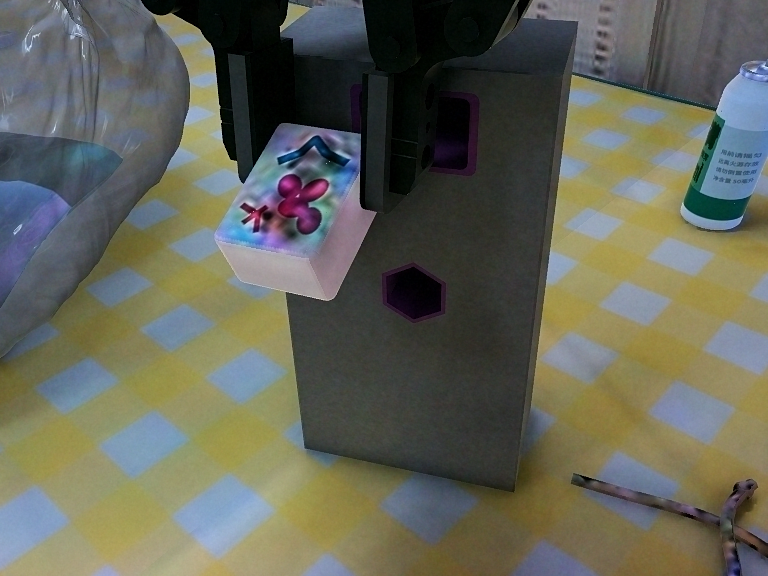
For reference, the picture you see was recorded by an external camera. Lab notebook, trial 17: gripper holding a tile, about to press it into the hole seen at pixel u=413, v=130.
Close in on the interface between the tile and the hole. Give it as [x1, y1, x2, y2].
[150, 10, 560, 420]
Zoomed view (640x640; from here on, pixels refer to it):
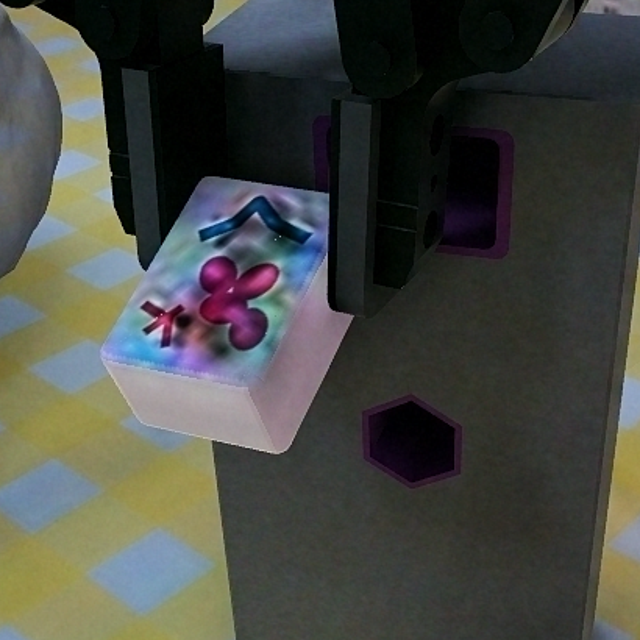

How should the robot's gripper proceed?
Tilt the tile's rear end 7° right and 22° up in the image, pivoting on its leading end. Turn it 3° clockwise, as seen from its rear end. Move the tile 19.9 mm right and 5.1 mm up in the image. Then guide it straight in.

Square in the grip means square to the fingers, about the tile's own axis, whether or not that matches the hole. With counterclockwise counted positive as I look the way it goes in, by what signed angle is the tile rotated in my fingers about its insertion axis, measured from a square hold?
3°

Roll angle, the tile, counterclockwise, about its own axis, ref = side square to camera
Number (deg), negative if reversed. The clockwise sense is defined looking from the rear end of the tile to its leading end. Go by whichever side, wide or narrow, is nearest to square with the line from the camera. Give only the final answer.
34
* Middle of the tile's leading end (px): [291, 222]
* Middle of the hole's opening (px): [411, 188]
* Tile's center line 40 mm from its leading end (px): [194, 395]
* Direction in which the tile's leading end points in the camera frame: [0.37, -0.80, 0.47]
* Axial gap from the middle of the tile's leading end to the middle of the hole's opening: 9.3 mm
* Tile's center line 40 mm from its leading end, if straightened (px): [206, 331]
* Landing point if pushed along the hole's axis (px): [307, 200]
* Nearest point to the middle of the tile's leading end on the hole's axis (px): [397, 209]
